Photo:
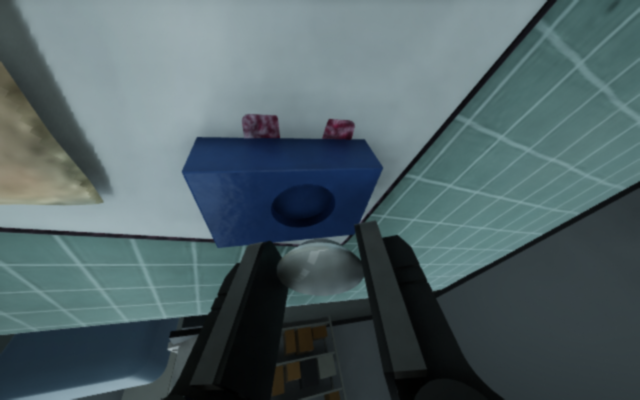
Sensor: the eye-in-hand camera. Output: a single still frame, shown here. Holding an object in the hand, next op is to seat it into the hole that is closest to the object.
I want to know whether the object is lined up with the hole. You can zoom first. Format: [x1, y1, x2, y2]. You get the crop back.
[210, 100, 440, 330]
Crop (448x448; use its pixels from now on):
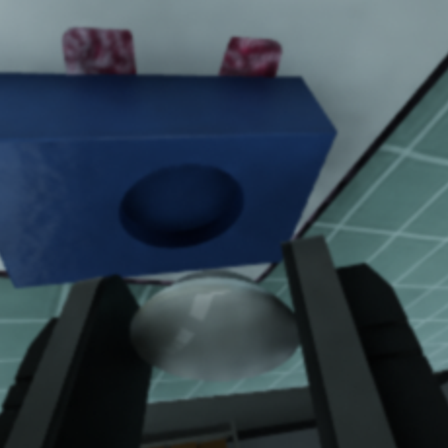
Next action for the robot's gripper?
Tilt the object's rear end 10.9° to the right and 8.4° away from the viewer, pivoting on its leading end. Move the object 0.003 m to the left and 0.013 m away from the viewer. Then slide it straight in.
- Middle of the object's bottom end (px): (215, 303)
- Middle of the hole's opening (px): (183, 210)
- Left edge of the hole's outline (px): (120, 223)
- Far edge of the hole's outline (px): (190, 246)
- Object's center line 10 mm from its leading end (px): (215, 354)
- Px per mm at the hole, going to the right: 3.7
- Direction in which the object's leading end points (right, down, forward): [0.01, -0.64, 0.77]
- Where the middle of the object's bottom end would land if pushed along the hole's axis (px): (188, 175)
